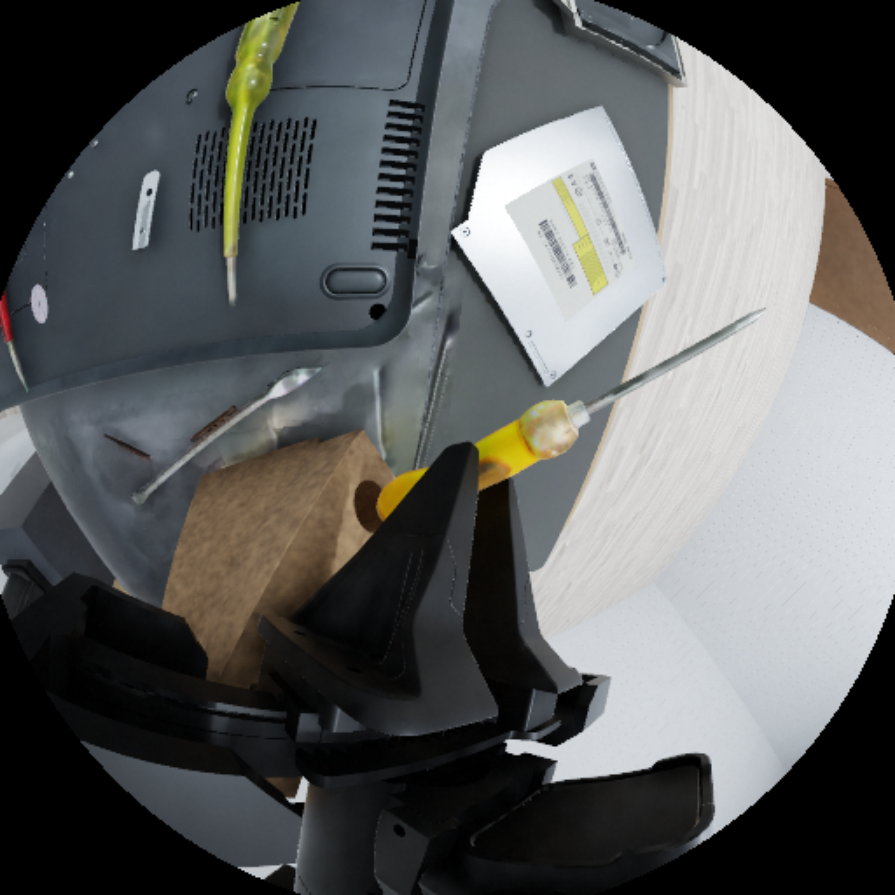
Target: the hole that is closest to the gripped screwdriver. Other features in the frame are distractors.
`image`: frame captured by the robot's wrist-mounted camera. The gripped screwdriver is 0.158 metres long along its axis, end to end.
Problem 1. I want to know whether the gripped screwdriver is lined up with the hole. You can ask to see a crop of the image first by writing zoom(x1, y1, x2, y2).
zoom(310, 360, 590, 640)
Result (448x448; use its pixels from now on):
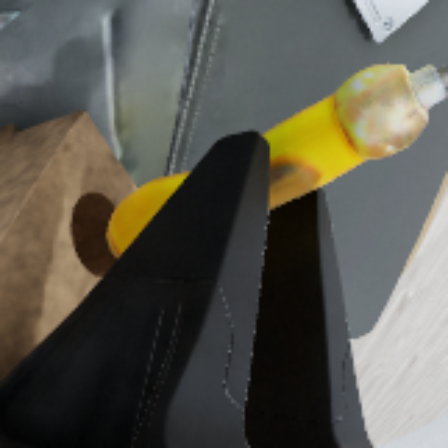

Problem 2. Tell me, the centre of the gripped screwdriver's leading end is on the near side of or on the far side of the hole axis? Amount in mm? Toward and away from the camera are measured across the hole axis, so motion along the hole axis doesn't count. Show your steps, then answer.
Leading end at (123, 243), hole at (100, 234)
Gap along the axis ≈ 6.9 mm
Pushed straight in, it lands at (103, 245)
Its miss has a component of 1.5 px to the far side
Scale that way ≈ 2.35 px/mm
Offset = 1.5 / 2.35 = 0.6 mm
Final answer: far side, 0.6 mm

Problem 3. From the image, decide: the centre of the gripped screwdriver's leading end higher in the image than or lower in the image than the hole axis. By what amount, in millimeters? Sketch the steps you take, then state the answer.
Leading end at (123, 243), hole at (100, 234)
Gap along the axis ≈ 6.9 mm
Pushed straight in, it lands at (103, 245)
Its miss has a component of 12.2 px toward the bottom of the picture
Scale that way ≈ 3.77 px/mm
Offset = 12.2 / 3.77 = 3.2 mm
Final answer: lower, 3.2 mm

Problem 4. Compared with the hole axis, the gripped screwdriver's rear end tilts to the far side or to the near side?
near side
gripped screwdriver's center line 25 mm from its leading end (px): (195, 208)
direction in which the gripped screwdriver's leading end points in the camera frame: [-0.77, 0.44, 0.47]
